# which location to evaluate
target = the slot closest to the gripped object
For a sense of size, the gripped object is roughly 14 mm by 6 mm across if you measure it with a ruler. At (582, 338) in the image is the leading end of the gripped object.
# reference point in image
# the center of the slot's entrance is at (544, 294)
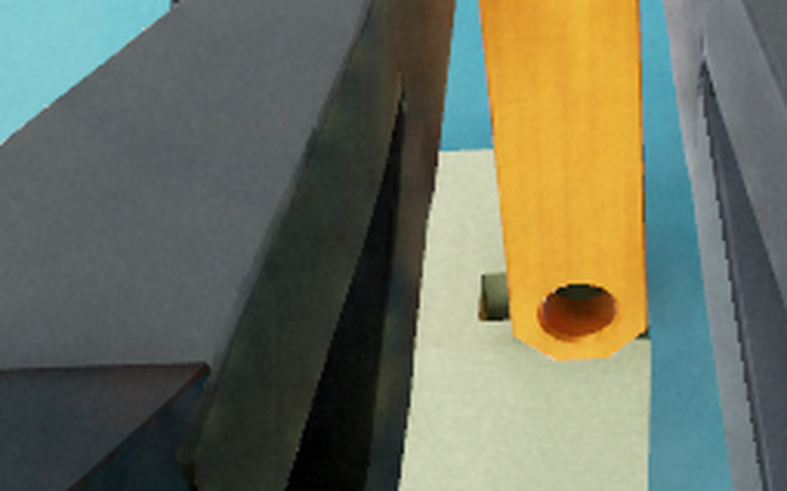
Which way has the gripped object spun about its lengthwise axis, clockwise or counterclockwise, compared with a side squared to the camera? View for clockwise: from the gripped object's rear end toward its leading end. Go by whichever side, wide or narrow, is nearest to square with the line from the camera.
clockwise
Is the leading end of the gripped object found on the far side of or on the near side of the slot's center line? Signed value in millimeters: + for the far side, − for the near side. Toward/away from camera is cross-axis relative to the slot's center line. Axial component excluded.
-7.8
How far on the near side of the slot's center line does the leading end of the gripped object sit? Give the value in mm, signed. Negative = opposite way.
7.8
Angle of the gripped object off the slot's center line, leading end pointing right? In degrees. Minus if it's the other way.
1
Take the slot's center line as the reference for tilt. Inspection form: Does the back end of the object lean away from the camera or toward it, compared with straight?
The back end leans 4° away from the camera.
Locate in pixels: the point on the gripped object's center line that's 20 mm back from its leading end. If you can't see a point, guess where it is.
(573, 197)
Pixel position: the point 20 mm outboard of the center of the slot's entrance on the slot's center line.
(537, 169)
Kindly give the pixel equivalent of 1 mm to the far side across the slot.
7.2
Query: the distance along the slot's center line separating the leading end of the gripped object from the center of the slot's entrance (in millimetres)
2.1 mm
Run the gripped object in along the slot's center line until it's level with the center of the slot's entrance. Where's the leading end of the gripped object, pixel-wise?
(582, 350)
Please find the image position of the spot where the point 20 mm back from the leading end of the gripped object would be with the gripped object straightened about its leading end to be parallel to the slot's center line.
(578, 209)
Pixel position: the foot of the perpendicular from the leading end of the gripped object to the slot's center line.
(543, 282)
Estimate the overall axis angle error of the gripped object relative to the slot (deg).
5°
